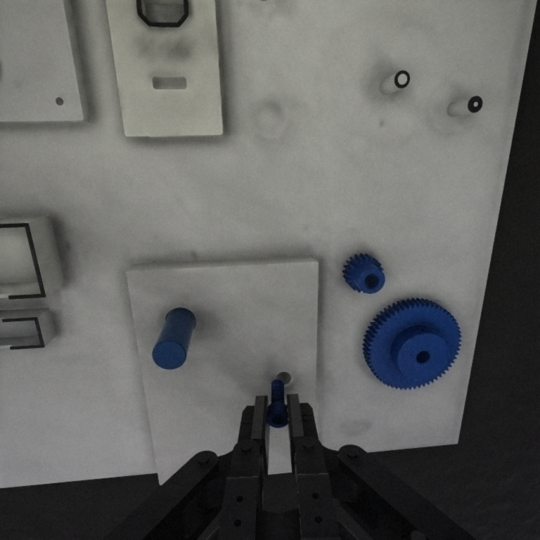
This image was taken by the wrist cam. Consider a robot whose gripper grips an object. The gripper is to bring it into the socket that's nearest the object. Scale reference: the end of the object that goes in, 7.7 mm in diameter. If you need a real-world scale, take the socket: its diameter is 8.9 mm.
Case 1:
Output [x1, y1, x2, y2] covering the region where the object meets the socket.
[230, 360, 330, 460]
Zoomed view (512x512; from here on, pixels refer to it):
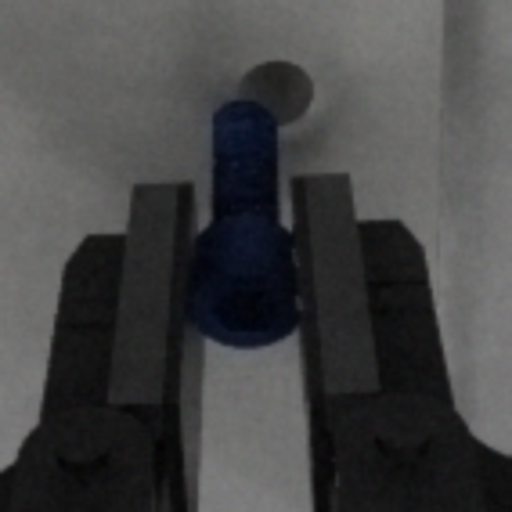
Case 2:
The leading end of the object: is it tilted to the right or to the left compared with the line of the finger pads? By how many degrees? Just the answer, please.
Right, 1°
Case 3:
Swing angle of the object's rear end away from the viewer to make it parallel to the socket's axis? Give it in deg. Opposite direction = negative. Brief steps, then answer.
If it were straight, the object would be seen about 36° from end-on
It's seen about 46° from end-on
Its rear end leans 46 - 36 = 10° away from the viewer, so its leading end points toward the viewer
=> -10
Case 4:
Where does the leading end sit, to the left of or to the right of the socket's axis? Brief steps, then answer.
Leading end at [244, 121], socket at [275, 94]
Gap along the axis ≈ 1.3 mm
Pushed straight in, it lands at [243, 115]
Its miss has a component of 35.1 px to the left
Scale that way ≈ 8.37 px/mm
Offset = 35.1 / 8.37 = 4.2 mm
=> Left
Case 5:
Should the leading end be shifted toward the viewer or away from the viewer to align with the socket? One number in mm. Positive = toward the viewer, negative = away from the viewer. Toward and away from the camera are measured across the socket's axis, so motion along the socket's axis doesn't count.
+1.9
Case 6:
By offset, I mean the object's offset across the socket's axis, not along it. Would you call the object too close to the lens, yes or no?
No
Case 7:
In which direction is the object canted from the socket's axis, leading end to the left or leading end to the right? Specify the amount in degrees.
Right, 8°
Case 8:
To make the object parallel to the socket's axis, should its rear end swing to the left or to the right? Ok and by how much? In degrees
Right, 8°
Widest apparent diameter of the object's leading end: 66 px
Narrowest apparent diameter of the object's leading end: 48 px
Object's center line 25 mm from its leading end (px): [245, 300]
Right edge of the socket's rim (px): [312, 87]
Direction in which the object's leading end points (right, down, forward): [0.02, -0.47, 0.88]
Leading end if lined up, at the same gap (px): [276, 101]
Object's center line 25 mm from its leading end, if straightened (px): [272, 267]
